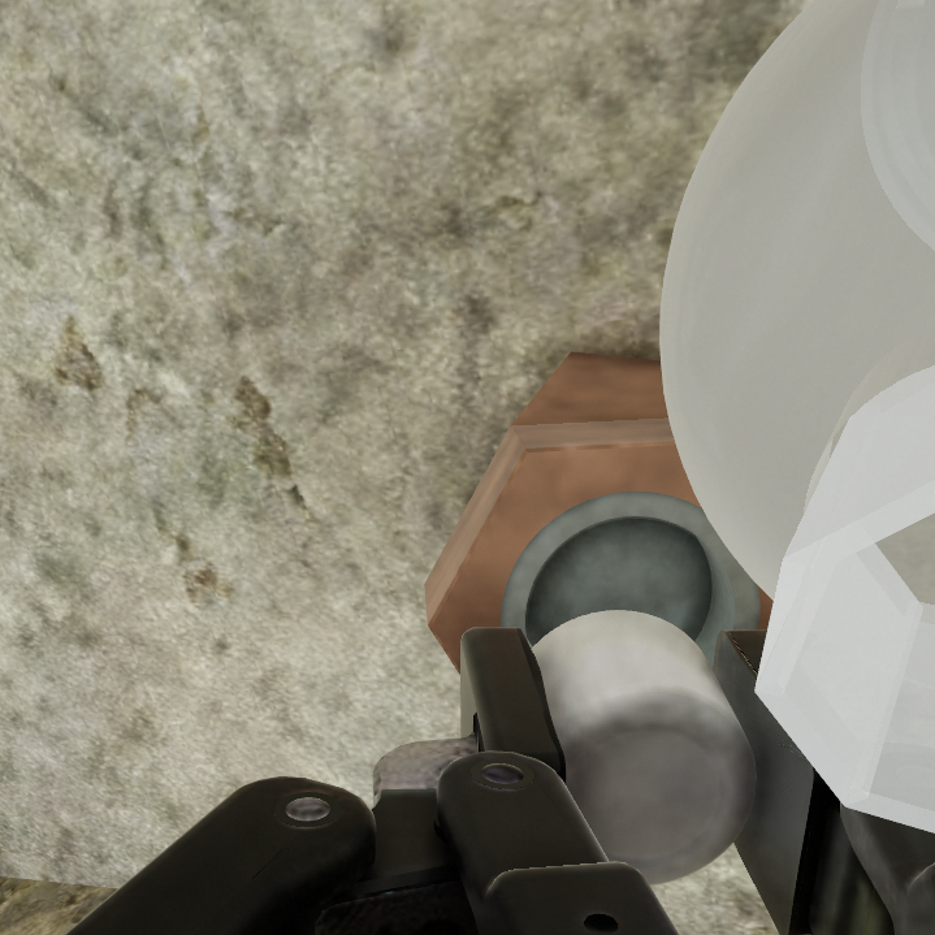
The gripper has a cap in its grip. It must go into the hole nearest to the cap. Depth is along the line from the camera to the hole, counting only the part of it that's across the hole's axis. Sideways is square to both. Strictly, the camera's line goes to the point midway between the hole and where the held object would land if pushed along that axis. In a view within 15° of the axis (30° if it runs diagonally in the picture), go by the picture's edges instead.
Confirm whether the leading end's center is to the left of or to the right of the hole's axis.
left
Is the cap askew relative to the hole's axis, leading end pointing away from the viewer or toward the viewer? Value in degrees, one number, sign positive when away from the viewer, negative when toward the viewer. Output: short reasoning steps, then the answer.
If it were straight, the cap would be seen about 21° from end-on
It's seen about 27° from end-on
Its back end leans 27 - 21 = 6° away from the viewer, so its leading end points toward the viewer
Final answer: -6
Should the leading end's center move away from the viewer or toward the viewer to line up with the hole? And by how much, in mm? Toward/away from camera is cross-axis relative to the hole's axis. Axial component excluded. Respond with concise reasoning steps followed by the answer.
Leading end at [610, 704], hole at [629, 618]
Gap along the axis ≈ 23.4 mm
Pushed straight in, it lands at [586, 652]
Its miss has a component of 10.1 px away from the viewer
Scale that way ≈ 6.6 px/mm
Offset = 10.1 / 6.6 = 1.5 mm
Final answer: 1.5 mm toward
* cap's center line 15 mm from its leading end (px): [630, 759]
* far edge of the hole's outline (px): [676, 703]
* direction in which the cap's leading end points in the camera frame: [0.04, -0.39, 0.92]
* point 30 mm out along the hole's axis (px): [670, 682]
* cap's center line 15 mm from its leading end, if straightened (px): [630, 745]
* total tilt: 7 degrees
